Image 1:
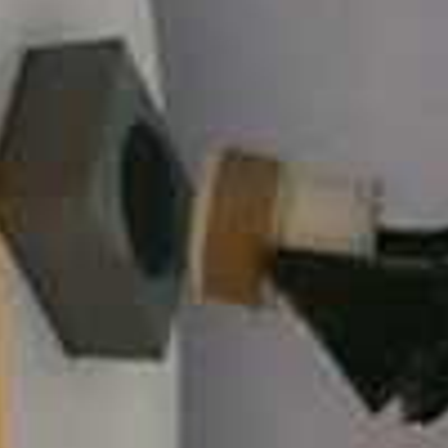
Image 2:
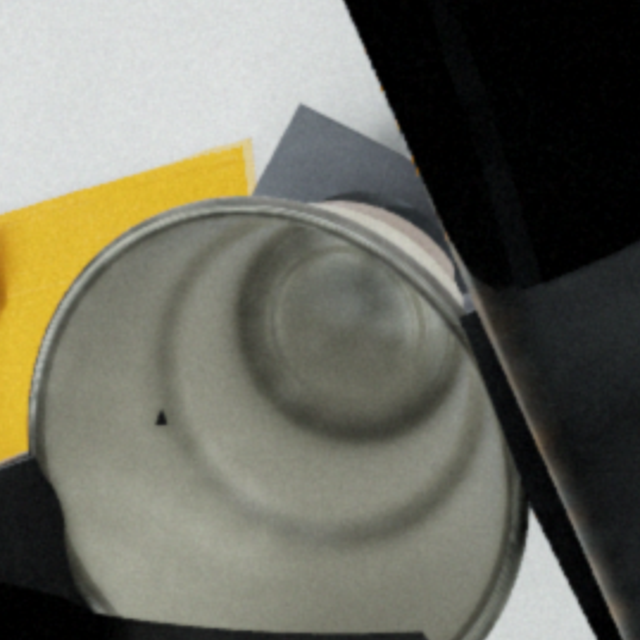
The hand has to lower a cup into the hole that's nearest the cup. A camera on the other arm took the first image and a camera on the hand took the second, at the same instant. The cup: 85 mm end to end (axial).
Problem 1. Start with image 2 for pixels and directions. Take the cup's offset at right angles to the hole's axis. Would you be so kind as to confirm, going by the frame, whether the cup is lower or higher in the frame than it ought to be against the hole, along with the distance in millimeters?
Lower, 6 mm
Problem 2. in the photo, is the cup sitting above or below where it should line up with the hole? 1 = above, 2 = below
2
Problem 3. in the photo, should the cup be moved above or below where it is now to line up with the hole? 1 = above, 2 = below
1
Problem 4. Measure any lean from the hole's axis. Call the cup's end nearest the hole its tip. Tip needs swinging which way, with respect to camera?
Toward the camera.
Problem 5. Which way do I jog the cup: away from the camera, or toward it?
away
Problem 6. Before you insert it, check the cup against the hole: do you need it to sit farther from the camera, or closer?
Farther
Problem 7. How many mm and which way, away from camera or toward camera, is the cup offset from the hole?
7 mm toward the camera.
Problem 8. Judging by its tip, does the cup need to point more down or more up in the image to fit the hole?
down
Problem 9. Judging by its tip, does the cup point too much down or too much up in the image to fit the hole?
up
